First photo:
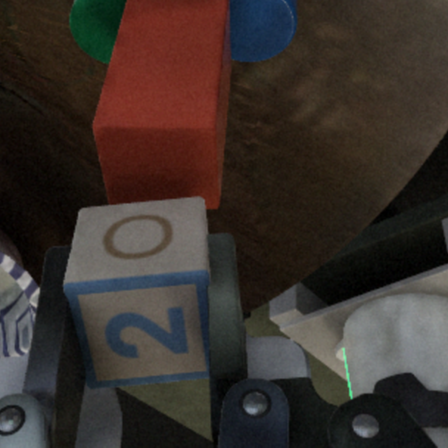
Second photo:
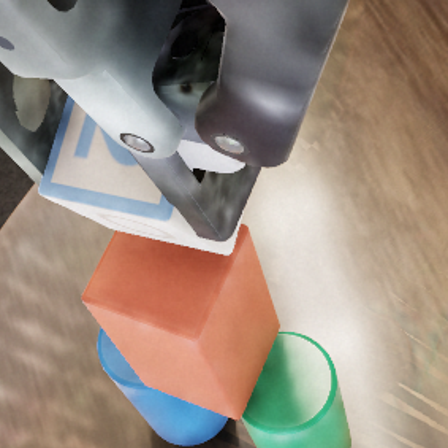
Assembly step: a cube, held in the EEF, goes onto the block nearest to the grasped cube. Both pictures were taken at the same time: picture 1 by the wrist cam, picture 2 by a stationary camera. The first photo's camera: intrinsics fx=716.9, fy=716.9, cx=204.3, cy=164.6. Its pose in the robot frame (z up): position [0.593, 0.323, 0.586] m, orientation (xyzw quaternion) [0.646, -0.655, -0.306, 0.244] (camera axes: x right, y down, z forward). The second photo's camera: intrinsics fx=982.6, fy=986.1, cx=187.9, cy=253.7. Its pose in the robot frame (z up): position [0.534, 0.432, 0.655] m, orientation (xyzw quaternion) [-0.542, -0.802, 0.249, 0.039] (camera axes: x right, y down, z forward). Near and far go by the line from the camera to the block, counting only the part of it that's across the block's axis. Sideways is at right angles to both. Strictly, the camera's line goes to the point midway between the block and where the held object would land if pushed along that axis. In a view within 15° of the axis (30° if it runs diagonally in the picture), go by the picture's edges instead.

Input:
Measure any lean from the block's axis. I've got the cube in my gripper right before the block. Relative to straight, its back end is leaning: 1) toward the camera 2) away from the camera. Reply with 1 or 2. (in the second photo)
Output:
1

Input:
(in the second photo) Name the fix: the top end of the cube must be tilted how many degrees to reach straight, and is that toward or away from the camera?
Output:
7 degrees away from the camera

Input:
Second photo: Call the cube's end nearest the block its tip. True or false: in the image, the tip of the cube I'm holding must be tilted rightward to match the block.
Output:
False

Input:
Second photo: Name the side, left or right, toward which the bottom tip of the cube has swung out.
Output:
right

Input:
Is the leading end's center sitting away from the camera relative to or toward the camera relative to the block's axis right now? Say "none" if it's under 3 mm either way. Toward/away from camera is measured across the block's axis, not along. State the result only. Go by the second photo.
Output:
away

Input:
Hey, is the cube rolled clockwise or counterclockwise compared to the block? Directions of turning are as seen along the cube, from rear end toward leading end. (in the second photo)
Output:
counterclockwise

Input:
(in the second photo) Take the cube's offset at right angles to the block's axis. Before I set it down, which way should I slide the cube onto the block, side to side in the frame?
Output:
Left
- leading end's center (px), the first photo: [149, 251]
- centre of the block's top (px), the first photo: [158, 170]
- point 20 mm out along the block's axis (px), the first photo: [147, 233]
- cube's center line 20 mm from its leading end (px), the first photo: [146, 302]
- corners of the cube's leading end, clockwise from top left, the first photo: [78, 206], [204, 193], [214, 293], [99, 304]
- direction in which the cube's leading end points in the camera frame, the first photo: [-0.04, -0.48, 0.88]
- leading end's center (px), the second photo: [189, 175]
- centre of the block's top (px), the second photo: [163, 261]
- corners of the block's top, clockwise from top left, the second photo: [134, 188], [250, 223], [195, 341], [77, 298]
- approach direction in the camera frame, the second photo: [0.21, 0.44, 0.87]
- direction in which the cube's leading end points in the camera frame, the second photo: [0.42, 0.21, 0.88]
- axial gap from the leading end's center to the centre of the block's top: 13 mm
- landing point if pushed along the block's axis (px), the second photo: [201, 204]
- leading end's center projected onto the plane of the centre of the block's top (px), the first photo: [155, 212]
